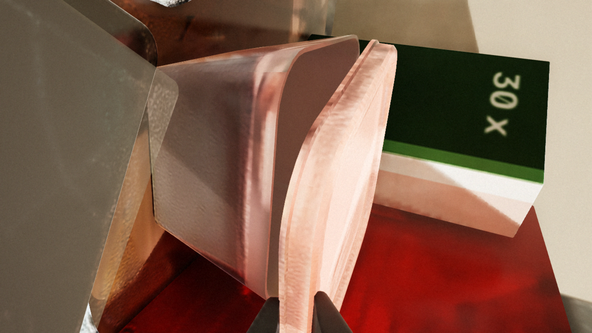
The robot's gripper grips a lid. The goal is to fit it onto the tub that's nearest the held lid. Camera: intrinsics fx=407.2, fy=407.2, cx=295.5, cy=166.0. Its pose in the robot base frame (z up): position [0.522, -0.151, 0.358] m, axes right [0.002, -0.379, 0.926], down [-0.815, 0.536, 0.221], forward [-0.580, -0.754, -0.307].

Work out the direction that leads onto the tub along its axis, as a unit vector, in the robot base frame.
[0.00, 0.00, -1.00]
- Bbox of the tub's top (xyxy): [261, 31, 364, 325]
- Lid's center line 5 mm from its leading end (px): (346, 208)
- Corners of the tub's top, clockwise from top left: (280, 52), (364, 31), (338, 206), (261, 325)
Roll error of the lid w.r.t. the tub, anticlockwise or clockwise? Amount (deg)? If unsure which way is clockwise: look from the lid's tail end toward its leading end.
Anticlockwise, 12 deg
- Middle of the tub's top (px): (320, 157)
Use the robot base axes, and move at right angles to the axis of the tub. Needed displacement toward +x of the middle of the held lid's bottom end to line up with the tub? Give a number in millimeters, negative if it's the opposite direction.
3.4
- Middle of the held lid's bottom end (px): (333, 205)
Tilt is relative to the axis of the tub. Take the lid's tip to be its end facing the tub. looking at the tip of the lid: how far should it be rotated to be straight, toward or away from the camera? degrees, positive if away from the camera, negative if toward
+2°
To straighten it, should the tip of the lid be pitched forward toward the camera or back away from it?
The tip should be pitched back away from the camera.
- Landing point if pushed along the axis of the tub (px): (299, 196)
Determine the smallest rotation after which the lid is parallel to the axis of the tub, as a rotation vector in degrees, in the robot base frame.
[-2, 1, 0]
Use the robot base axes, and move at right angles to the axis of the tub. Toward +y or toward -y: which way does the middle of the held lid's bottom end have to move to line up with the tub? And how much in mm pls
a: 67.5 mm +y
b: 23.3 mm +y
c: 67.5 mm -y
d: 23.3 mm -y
d
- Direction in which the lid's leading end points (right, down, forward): [-0.94, -0.22, 0.27]
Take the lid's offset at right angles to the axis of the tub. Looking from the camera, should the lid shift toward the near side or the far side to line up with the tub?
Far side
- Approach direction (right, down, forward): [-0.93, -0.22, 0.31]
